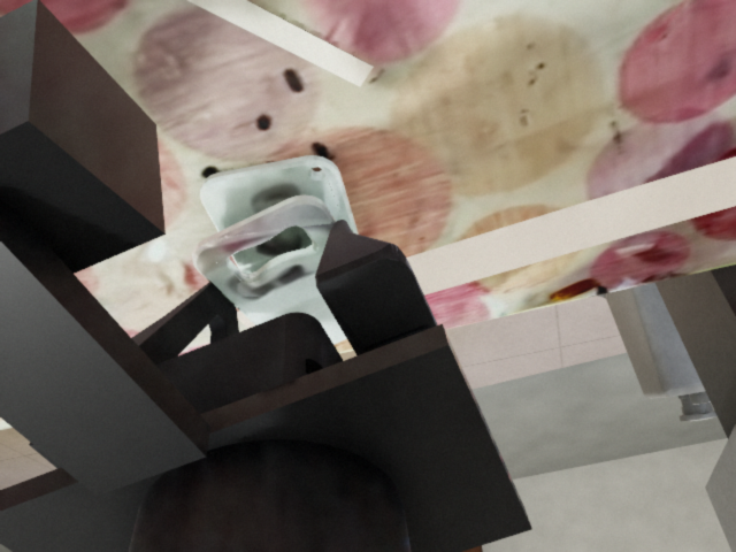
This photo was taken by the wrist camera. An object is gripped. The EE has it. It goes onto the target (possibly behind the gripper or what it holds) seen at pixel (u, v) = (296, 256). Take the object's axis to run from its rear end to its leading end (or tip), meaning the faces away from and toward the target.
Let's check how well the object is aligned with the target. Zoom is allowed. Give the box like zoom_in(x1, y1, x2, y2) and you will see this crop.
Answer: zoom_in(160, 80, 500, 420)
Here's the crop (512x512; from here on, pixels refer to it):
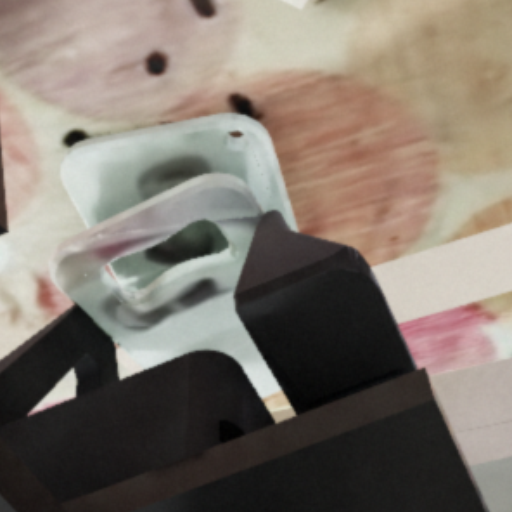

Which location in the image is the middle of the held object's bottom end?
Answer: (212, 305)

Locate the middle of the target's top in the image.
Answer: (205, 265)

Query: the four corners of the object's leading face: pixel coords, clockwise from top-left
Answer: (30, 252), (230, 155), (351, 346), (199, 414)

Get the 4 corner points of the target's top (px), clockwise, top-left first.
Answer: (42, 162), (261, 119), (332, 344), (165, 371)

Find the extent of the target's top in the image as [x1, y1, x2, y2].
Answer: [42, 119, 332, 371]

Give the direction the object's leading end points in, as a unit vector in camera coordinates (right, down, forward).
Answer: [-0.26, -0.74, 0.62]

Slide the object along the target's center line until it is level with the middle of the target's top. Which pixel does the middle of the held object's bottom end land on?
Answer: (213, 280)

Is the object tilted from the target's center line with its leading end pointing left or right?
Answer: Left

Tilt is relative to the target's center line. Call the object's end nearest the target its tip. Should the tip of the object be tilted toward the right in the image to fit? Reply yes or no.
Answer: yes

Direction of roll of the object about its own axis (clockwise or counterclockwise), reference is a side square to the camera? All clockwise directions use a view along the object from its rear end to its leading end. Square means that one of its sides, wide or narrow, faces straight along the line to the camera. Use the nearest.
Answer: Counterclockwise

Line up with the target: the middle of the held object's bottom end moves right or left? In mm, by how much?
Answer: Left, 1.9 mm

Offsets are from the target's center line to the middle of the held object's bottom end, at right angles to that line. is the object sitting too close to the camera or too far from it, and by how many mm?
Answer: too far from the camera, 5.9 mm

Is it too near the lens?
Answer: No

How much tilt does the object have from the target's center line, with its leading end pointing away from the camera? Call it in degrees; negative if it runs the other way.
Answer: 1.4

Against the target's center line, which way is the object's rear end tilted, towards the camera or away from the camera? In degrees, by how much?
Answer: Towards, 1.4°

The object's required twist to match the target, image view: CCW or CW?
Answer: CW

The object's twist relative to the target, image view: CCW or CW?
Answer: CCW

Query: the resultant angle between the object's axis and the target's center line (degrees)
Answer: 11.9°
